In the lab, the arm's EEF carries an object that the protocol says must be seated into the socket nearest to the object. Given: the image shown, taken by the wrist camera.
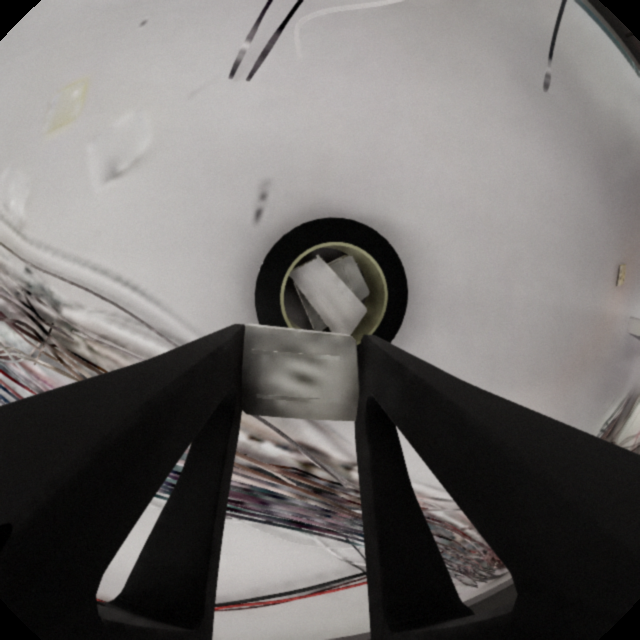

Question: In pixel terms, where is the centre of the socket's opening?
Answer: [336, 297]

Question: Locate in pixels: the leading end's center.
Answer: [301, 369]

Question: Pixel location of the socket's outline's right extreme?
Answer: [385, 297]

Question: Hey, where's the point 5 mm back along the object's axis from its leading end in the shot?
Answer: [301, 373]

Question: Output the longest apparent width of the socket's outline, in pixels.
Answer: 104 px

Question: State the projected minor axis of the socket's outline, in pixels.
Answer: 100 px

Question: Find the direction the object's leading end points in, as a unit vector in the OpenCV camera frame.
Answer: [-0.09, -0.02, 1.00]

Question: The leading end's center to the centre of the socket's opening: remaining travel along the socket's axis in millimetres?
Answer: 32 mm

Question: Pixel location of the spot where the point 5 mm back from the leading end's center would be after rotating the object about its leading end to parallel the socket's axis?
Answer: [303, 376]

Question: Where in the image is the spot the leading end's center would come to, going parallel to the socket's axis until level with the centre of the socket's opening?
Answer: [290, 336]

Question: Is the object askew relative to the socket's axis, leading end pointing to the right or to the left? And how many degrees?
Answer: right, 5.1°

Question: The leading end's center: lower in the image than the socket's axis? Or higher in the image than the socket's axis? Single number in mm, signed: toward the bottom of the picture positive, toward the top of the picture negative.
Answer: 13

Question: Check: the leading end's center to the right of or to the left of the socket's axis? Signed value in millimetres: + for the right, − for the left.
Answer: -17

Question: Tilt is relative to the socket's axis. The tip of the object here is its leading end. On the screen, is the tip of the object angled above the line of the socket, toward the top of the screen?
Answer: No
